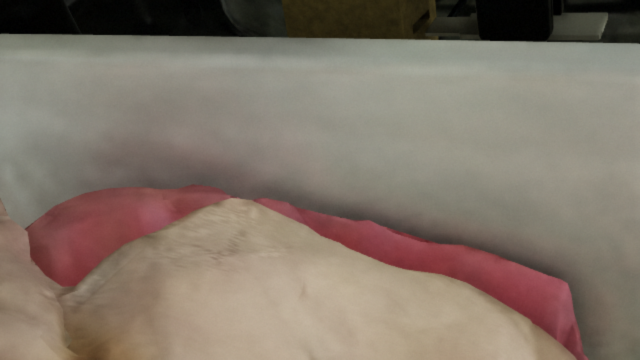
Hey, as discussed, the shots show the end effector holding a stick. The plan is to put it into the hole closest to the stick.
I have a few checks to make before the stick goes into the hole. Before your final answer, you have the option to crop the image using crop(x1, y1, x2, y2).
crop(300, 0, 570, 270)
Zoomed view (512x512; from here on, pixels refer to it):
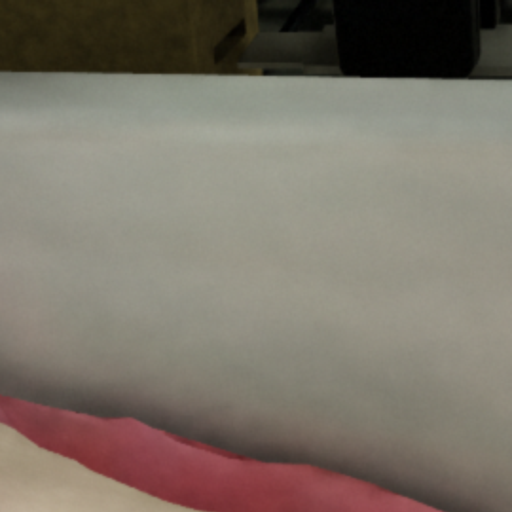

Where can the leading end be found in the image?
[247, 50]

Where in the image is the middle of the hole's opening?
[230, 41]

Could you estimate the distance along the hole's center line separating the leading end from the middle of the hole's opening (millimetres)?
2.3 mm

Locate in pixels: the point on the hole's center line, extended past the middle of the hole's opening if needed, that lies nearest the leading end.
[242, 41]

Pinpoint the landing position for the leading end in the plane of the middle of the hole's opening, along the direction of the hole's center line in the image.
[234, 50]

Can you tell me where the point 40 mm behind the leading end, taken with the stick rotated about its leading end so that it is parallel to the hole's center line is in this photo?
[477, 50]

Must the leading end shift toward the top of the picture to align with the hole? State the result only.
yes

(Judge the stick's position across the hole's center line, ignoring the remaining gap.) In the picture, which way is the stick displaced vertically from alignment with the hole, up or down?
Down

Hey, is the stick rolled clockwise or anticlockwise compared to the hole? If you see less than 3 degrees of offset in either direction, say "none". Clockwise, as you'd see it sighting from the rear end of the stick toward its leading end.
anticlockwise

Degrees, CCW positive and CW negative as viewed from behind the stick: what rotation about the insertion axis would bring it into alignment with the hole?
-6.6°
